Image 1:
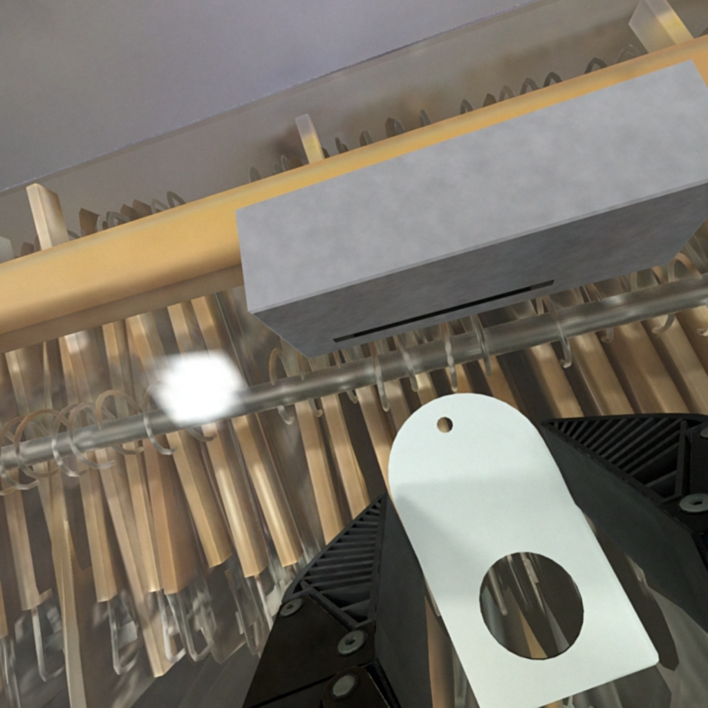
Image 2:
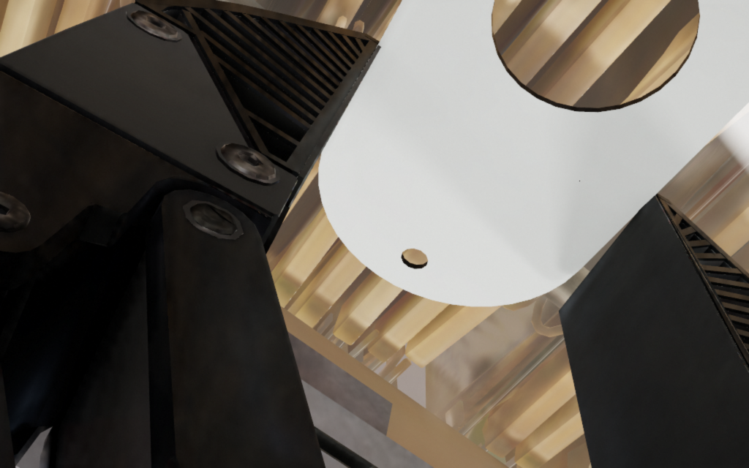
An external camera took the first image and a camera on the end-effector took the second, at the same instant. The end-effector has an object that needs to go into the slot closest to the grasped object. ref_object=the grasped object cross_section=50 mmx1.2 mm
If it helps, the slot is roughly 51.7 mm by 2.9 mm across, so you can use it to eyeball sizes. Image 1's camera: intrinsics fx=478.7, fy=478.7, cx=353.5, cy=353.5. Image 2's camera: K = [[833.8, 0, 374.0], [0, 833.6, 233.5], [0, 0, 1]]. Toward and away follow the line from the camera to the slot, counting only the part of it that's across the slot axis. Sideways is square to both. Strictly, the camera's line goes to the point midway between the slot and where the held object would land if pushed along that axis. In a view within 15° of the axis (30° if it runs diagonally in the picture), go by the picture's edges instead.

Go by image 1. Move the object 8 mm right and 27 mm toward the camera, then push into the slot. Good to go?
No. Tilt the object's rear end 11° left and 3° toward the camera, pivoting on its leading end. Then make that move, and guide it straight in.
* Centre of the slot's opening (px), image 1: (439, 312)
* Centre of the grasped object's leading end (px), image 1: (433, 400)
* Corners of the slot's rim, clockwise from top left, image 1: (352, 334), (532, 285), (530, 290), (354, 337)
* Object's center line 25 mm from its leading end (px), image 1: (467, 472)
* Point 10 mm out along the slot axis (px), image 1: (448, 345)
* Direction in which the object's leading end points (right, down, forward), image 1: [-0.38, -0.88, 0.30]
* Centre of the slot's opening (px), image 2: (262, 402)
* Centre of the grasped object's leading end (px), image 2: (395, 283)
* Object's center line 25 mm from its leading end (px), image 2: (456, 201)
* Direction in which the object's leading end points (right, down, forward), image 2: [-0.41, 0.60, 0.68]
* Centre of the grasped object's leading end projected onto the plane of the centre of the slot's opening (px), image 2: (342, 321)
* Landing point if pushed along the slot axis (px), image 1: (419, 346)
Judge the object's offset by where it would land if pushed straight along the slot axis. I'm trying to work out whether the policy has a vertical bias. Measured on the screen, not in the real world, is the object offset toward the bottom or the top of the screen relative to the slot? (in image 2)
Top
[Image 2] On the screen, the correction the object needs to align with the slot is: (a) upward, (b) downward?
(b) downward
